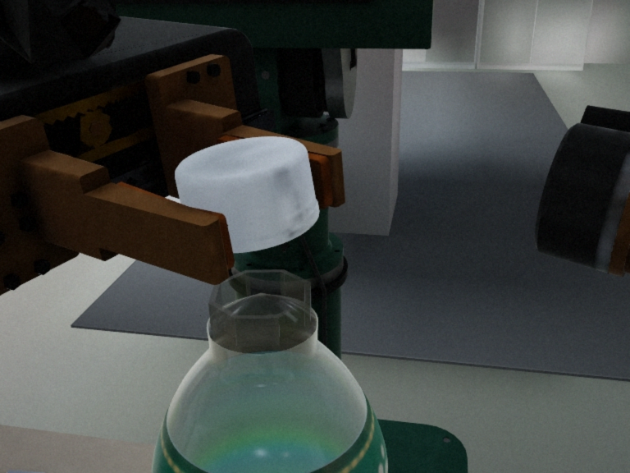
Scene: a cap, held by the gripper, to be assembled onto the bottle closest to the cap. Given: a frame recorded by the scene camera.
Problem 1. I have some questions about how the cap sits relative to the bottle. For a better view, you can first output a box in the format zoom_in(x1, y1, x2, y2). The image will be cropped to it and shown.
zoom_in(50, 120, 350, 420)
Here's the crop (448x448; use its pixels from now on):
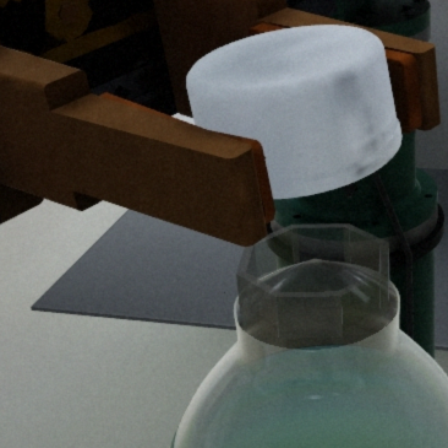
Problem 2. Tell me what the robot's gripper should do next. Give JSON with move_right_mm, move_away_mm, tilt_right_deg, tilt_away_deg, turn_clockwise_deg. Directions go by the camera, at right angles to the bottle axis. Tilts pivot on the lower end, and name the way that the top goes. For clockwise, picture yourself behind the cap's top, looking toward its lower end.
{"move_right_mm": 0.8, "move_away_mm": -1.4, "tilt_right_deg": 7, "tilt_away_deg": 1, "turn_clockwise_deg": 0}
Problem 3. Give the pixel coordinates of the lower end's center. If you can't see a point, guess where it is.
(303, 154)
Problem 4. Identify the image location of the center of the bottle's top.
(314, 257)
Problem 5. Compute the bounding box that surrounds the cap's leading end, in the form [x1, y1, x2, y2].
[204, 114, 402, 201]
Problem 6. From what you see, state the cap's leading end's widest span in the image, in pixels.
201 px
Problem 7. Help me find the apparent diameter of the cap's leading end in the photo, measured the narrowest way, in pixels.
79 px
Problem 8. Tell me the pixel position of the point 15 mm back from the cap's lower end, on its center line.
(285, 60)
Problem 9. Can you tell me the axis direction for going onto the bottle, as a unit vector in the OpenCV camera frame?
[0.02, 0.91, 0.41]
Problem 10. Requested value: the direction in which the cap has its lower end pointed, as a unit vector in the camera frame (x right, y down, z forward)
[0.14, 0.89, 0.43]
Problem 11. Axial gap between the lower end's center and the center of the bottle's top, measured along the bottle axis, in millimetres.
17 mm
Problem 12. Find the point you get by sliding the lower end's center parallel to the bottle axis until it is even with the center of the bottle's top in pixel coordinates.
(309, 253)
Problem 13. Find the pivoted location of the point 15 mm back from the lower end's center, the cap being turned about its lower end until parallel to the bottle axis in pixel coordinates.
(297, 59)
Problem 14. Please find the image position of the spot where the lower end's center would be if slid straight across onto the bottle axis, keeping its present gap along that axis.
(309, 157)
